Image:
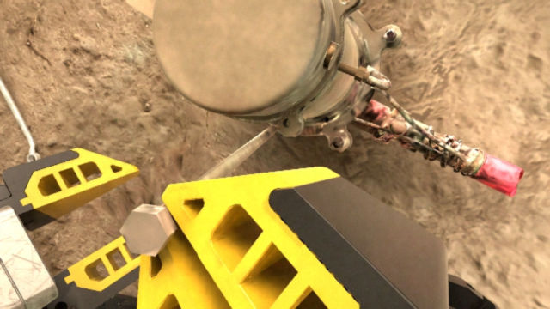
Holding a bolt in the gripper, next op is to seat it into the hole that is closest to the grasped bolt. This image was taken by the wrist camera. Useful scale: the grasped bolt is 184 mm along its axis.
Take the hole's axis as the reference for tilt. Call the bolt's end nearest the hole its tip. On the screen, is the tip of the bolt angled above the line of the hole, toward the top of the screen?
Yes
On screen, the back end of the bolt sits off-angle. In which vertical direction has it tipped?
Down
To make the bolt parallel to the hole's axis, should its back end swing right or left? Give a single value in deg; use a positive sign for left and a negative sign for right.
7
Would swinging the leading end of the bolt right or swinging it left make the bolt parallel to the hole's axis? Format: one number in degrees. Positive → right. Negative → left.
7
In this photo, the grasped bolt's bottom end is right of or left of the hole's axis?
left
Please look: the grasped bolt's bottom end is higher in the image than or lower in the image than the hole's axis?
lower
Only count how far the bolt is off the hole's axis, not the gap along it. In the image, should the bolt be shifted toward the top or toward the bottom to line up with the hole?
Toward the top
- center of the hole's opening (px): [287, 123]
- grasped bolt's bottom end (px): [275, 127]
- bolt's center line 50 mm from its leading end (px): [261, 138]
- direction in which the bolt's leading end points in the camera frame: [0.15, -0.19, 0.97]
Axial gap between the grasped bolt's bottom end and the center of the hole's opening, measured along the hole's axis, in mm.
Unclear when looking along the axis: about 0 to 21 mm. A look from the side would help.
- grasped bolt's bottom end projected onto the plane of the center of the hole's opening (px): [277, 127]
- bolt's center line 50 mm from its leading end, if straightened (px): [249, 130]
